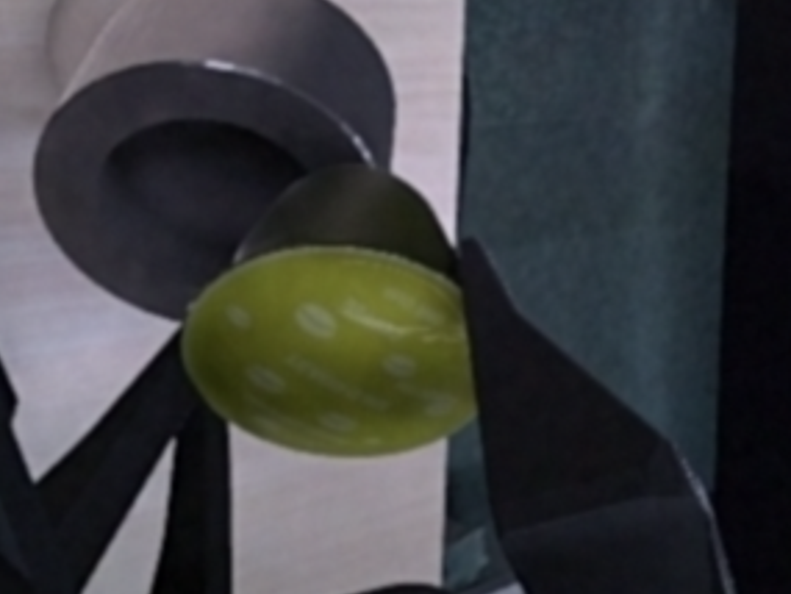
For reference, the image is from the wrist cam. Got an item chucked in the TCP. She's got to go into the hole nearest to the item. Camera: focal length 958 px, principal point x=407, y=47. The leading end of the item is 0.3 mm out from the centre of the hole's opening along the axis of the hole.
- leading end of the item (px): x=356, y=217
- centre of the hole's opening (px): x=209, y=210
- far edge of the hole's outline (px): x=196, y=288
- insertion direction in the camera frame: [0.04, -0.53, 0.84]
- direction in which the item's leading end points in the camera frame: [0.03, -0.55, 0.84]
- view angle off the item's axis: 44 degrees
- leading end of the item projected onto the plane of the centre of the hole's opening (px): x=357, y=216
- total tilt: 1 degree
